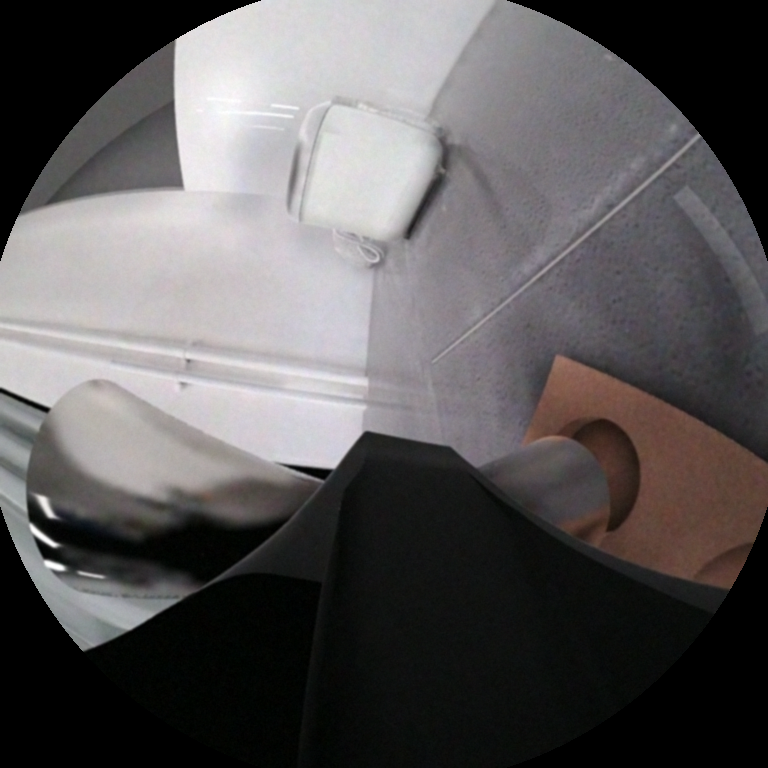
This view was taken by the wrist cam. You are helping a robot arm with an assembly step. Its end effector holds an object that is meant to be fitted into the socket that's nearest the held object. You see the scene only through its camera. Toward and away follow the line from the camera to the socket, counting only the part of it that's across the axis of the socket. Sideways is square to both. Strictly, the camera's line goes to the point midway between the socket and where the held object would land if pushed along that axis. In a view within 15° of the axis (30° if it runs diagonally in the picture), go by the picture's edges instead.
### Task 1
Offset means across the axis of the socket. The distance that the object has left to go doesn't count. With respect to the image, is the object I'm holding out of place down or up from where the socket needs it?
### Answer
down
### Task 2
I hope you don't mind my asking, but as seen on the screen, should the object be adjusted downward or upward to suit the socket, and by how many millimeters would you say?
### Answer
Upward, 6.5 mm
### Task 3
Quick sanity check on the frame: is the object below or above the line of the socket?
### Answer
Below
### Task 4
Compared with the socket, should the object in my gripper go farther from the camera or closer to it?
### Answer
It should go farther from the camera.
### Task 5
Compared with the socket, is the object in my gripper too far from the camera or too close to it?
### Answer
It's too close to the camera.
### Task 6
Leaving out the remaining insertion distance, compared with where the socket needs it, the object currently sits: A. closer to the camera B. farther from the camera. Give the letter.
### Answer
A
